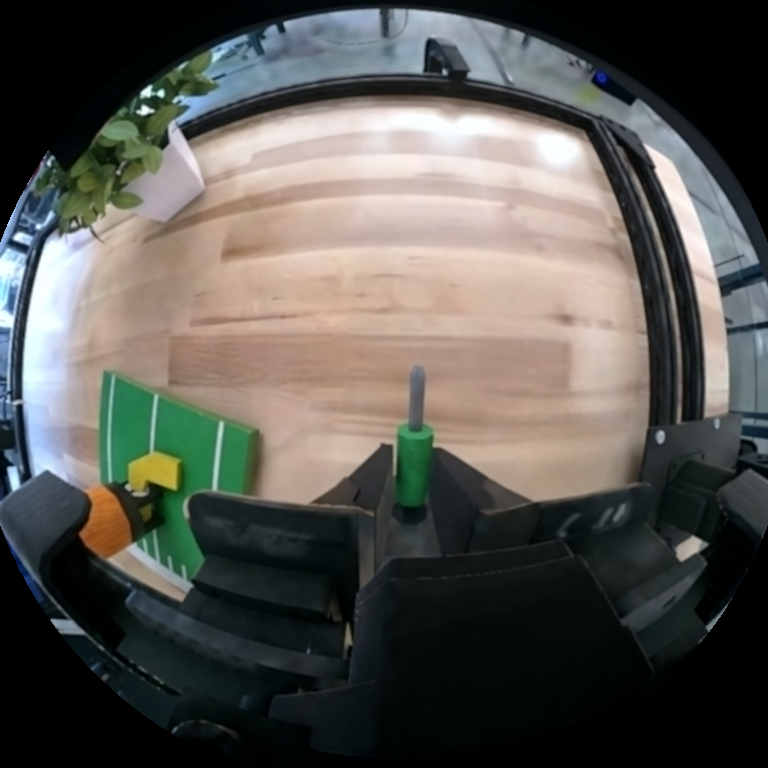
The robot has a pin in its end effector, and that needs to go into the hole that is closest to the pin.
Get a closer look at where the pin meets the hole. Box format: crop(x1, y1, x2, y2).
crop(340, 370, 510, 540)
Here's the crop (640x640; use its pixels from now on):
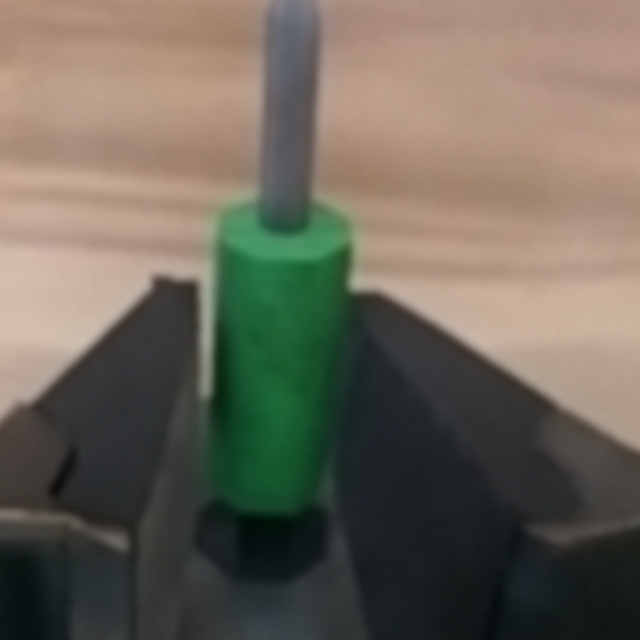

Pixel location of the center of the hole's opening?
[264, 531]

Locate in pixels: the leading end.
[267, 475]

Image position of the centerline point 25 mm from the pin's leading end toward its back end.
[281, 277]

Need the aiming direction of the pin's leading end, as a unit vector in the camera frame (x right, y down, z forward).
[-0.01, 0.95, 0.30]

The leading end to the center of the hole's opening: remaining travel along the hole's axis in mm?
6.4 mm

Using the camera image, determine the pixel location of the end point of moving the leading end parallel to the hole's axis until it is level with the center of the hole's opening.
[265, 513]

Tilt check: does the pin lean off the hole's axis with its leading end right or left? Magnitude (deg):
0.7° left

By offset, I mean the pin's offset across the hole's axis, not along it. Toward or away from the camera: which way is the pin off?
Away from the camera

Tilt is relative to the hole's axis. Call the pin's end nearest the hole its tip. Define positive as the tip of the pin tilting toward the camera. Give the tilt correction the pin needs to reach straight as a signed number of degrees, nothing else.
-6.9

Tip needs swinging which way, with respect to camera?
Away from the camera.
